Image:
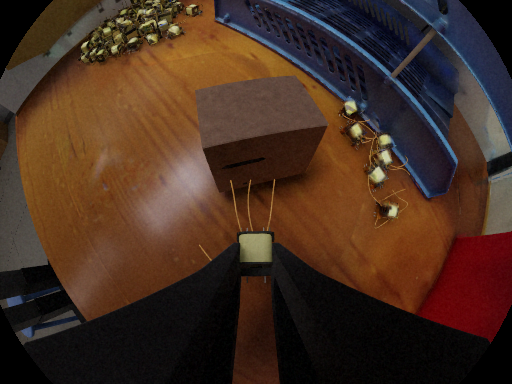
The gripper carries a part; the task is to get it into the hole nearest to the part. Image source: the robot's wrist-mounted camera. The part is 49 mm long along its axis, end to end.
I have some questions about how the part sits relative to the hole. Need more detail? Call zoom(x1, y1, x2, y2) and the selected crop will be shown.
zoom(160, 110, 360, 310)
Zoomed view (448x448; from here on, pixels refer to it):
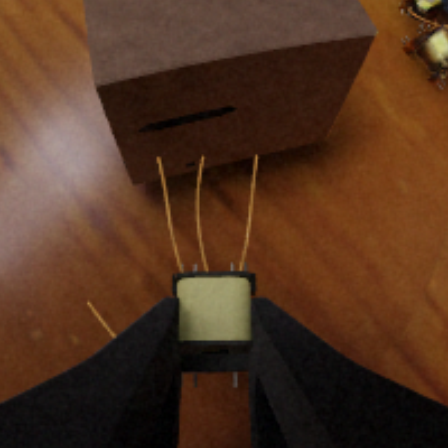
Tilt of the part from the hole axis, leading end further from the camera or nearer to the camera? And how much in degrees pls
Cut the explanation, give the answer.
10 deg further
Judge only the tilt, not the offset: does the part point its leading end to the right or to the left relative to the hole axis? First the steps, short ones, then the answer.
Leading end at x=207, y=156
30 mm back along its center line: x=208, y=286
If it were straight, that would be at x=246, y=286
The difference has a component of 35.3 px to the left
At about 5.11 px/mm, that's 35.3 / 5.11 = 6.9 mm
Its rear end leans asin(6.9 / 30) = 13° that way, so its leading end points to the right
=> right
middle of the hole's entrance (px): x=187, y=119
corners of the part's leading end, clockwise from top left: x=159, y=156, x=255, y=154, x=255, y=156, x=159, y=158
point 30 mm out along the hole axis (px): x=222, y=239
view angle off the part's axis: 55 deg
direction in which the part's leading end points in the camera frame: [-0.01, -0.85, 0.52]
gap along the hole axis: 10.7 mm
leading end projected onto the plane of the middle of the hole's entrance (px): x=196, y=117
